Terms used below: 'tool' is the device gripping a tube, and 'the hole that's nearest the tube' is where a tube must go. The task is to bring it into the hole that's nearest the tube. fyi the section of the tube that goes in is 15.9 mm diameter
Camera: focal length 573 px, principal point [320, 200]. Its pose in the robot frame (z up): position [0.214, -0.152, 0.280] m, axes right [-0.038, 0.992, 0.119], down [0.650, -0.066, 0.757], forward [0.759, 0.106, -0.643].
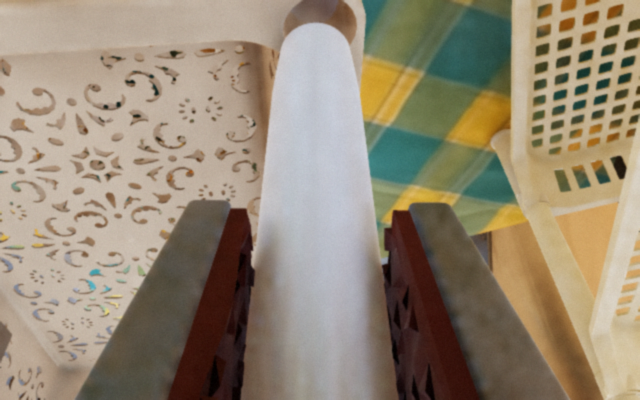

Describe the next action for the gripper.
Tilt the tube's rear end 5 degrees right and 9 degrees away from the camera, pivoting on its leading end. Shift the tube 2.1 mm right and 1.9 mm towards the camera. Then guide it straight in.

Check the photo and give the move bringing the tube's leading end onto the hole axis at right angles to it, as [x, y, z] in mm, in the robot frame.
[-2.3, 1.6, 0.0]

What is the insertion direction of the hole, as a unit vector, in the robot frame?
[0.00, 0.00, -1.00]

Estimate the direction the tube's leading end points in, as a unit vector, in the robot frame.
[0.13, 0.11, -0.98]

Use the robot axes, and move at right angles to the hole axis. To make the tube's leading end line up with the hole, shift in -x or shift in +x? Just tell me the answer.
-x

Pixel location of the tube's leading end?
[315, 55]

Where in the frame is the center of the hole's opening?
[320, 29]

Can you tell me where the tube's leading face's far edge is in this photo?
[321, 85]

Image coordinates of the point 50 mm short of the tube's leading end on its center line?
[316, 214]

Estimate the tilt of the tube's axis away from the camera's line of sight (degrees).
28 degrees

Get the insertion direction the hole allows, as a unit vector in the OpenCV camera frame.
[-0.12, -0.76, 0.64]

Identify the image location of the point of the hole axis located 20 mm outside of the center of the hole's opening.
[332, 86]

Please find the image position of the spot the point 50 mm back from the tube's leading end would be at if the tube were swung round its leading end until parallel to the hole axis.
[351, 241]

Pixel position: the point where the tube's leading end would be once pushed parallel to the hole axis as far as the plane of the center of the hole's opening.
[312, 38]

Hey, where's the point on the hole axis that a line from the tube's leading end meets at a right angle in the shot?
[323, 45]
